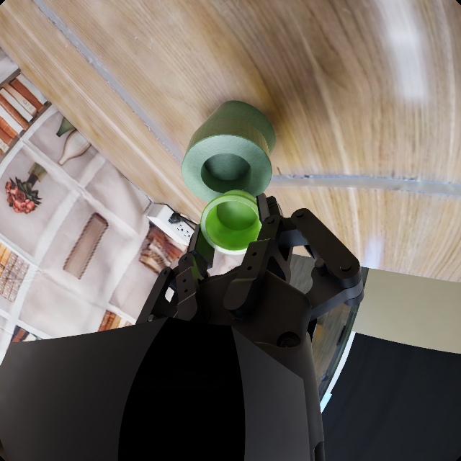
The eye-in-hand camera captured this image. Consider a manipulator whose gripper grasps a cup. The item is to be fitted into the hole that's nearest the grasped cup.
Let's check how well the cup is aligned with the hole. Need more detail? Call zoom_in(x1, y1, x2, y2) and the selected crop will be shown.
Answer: zoom_in(130, 130, 270, 270)
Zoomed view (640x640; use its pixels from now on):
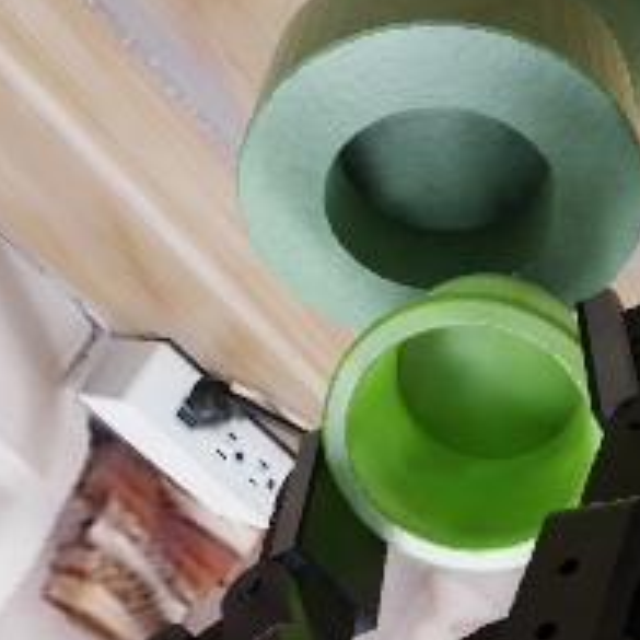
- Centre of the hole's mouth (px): (440, 205)
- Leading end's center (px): (491, 369)
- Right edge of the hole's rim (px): (558, 211)
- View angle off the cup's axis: 22°
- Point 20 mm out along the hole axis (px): (435, 272)
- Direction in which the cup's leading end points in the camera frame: [0.13, -0.44, 0.89]
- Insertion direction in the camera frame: [0.03, -0.79, 0.61]
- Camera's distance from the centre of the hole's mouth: 20.3 cm
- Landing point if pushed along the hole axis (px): (492, 292)
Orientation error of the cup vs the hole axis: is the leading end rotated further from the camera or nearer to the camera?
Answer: Further
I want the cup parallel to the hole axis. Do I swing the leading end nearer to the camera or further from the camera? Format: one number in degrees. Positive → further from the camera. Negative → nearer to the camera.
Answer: -26
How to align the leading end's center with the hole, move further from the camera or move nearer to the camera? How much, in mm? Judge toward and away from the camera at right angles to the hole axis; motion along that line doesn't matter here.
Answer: Nearer, 23.2 mm
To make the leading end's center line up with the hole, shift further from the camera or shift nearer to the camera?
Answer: Nearer
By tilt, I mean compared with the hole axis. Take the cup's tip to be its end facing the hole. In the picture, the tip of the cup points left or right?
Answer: right
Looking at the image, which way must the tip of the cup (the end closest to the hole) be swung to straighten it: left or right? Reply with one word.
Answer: left
